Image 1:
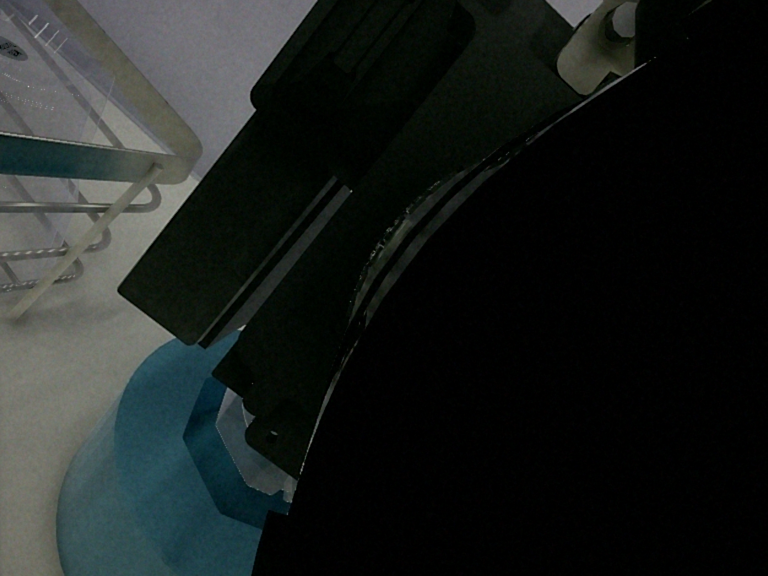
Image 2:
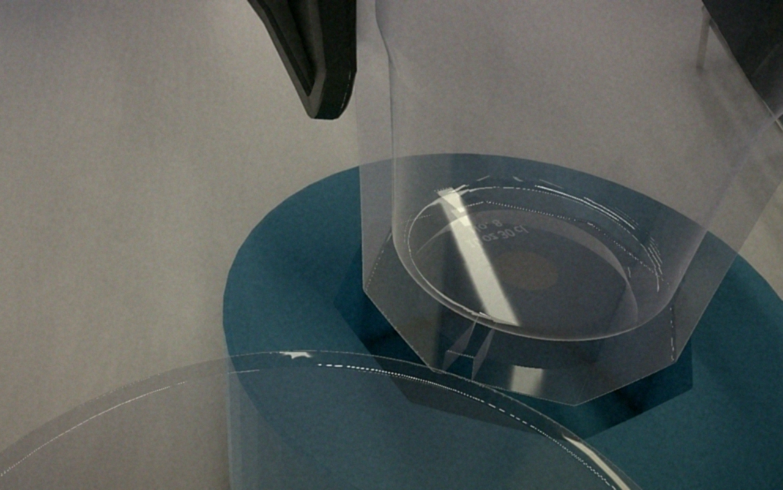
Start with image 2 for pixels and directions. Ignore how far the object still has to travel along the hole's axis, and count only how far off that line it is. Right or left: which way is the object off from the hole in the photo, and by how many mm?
Right, 1 mm
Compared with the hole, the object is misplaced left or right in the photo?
Right
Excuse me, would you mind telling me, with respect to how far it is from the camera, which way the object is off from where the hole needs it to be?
Too near the camera
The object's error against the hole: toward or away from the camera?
Toward
